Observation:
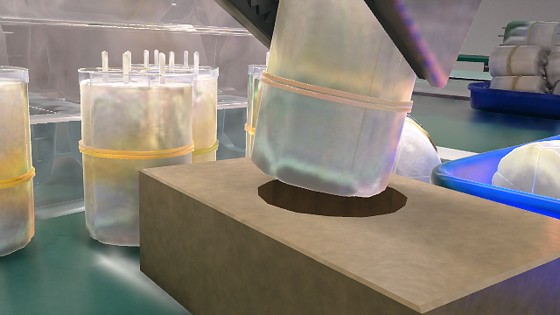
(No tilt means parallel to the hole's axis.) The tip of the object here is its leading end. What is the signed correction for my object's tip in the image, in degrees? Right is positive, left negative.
9°
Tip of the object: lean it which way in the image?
Right
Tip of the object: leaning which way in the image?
Left
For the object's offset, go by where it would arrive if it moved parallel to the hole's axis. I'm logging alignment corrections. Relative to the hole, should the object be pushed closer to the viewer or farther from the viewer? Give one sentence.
It should be pushed closer to the viewer.
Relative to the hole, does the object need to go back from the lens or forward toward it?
Forward toward the lens, 6 mm.
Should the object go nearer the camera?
Yes
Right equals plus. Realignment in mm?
4 mm
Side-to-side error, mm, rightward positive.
-4 mm
